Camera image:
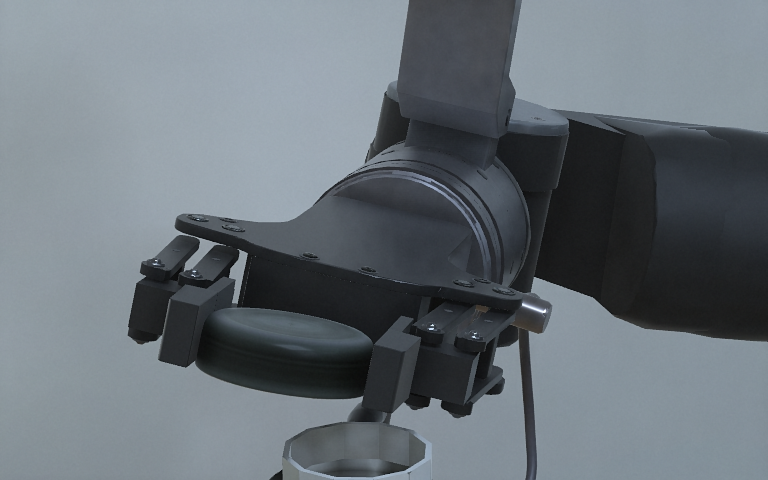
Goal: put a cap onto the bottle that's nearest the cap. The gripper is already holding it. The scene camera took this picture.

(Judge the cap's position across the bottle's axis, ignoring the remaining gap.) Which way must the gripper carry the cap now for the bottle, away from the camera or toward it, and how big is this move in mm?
Toward the camera, 4 mm.
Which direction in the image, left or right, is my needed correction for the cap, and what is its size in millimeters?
Right, 17 mm
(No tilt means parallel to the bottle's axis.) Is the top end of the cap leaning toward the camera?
No
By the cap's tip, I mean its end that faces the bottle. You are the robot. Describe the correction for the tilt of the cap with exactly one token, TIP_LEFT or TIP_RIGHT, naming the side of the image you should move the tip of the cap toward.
TIP_RIGHT
